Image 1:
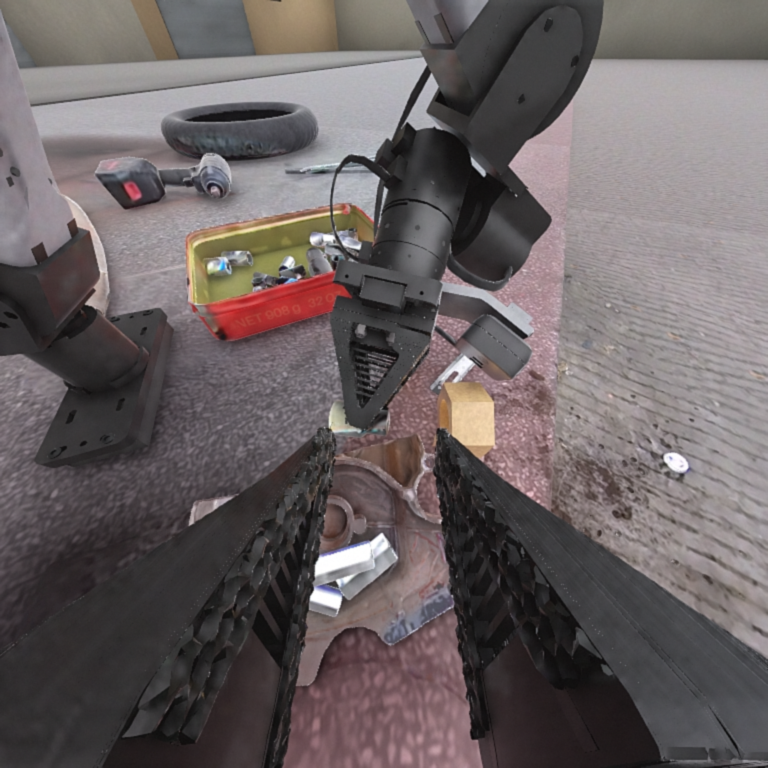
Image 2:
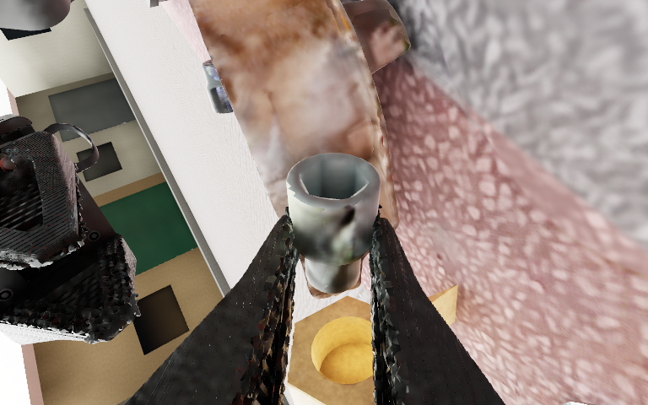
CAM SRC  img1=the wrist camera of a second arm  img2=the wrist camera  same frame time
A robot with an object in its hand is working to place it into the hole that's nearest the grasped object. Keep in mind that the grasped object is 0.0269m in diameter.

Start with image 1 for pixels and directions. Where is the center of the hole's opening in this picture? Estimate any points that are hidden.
(443, 420)
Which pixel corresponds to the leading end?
(388, 423)
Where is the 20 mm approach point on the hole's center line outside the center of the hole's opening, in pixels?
(417, 420)
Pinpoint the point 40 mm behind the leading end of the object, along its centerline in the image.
(338, 417)
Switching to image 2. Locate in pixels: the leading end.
(332, 272)
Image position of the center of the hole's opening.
(347, 347)
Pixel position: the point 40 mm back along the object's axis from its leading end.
(333, 184)
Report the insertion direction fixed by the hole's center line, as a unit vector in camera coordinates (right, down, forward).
[0.16, 0.82, 0.56]
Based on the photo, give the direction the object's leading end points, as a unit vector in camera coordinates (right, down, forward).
[0.01, 0.77, 0.64]
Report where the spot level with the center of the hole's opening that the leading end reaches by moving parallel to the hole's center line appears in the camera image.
(346, 342)
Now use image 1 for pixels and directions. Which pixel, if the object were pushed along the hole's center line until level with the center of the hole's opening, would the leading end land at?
(443, 423)
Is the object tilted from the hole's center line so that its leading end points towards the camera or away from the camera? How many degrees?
towards, 8 deg
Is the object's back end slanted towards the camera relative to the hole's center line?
no
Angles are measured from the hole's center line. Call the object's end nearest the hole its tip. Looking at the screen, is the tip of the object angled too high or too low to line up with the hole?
Too low
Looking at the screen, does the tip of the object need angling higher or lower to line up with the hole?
Higher
